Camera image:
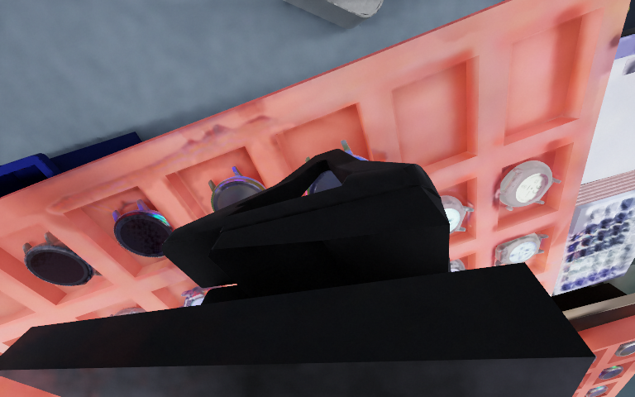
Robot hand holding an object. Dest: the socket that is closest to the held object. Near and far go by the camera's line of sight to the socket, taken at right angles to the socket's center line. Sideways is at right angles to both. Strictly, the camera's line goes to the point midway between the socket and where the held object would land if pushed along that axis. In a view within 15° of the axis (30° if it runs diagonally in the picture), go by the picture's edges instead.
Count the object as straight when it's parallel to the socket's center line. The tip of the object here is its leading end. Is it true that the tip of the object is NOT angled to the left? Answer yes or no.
yes

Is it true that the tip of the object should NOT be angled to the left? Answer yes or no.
no

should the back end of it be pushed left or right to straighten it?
right
